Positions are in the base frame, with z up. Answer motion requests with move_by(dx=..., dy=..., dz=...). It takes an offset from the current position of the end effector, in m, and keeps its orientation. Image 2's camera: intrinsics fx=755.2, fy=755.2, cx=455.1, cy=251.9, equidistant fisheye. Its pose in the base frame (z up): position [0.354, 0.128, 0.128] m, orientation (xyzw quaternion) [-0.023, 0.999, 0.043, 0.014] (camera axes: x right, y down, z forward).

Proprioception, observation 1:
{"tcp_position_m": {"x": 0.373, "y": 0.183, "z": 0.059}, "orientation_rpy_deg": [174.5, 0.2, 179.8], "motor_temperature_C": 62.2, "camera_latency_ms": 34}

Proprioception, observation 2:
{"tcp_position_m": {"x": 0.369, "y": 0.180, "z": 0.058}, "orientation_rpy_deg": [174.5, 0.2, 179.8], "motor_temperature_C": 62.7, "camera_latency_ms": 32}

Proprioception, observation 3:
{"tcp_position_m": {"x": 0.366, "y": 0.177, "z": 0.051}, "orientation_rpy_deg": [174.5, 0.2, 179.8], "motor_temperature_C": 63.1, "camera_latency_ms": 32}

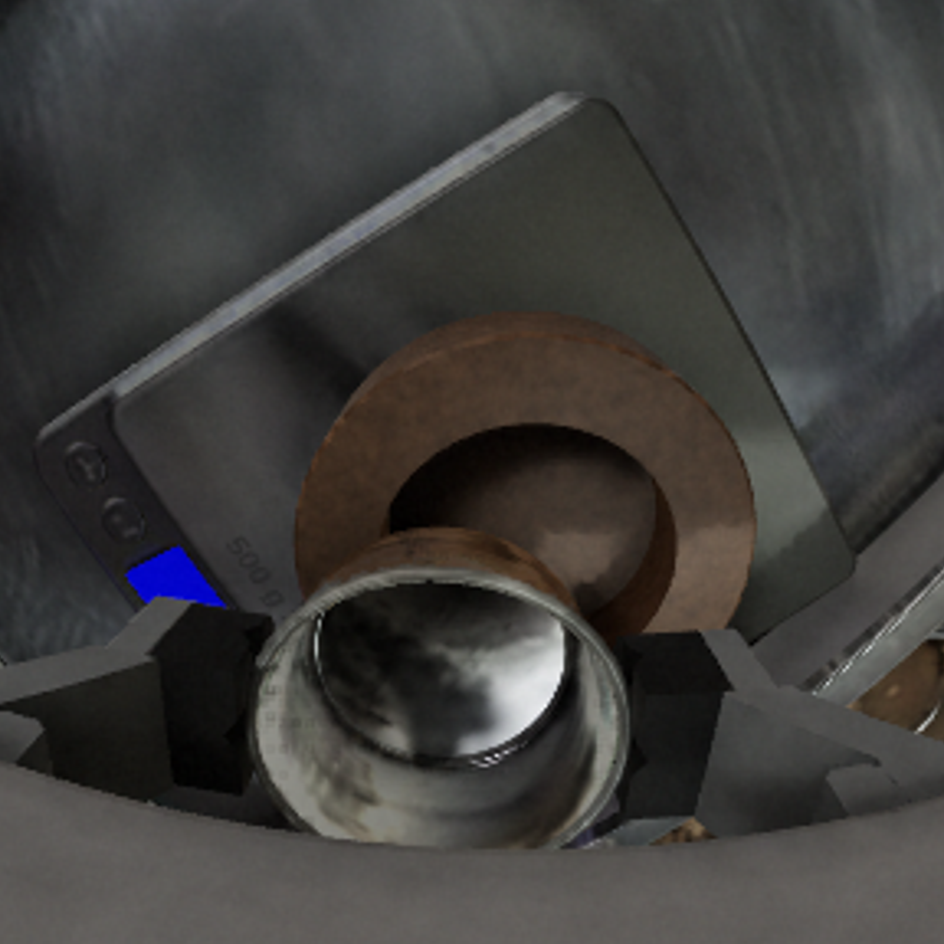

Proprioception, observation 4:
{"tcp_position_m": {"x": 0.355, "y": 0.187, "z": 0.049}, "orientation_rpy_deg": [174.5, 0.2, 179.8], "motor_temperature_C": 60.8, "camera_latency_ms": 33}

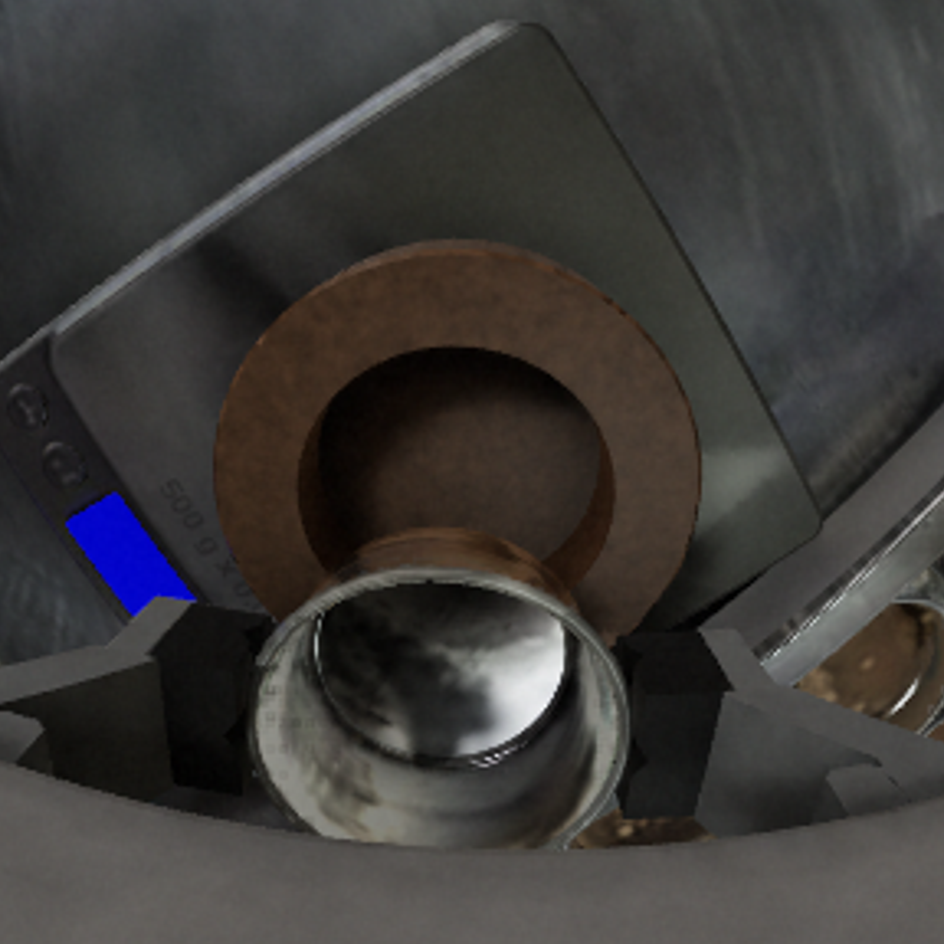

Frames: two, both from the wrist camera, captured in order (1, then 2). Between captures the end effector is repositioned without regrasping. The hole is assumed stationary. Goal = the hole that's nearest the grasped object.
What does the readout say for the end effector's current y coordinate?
0.187

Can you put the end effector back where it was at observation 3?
move_by(dx=0.011, dy=-0.010, dz=0.002)

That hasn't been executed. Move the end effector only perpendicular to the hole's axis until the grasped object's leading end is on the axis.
move_by(dx=-0.001, dy=-0.021, dz=0.000)
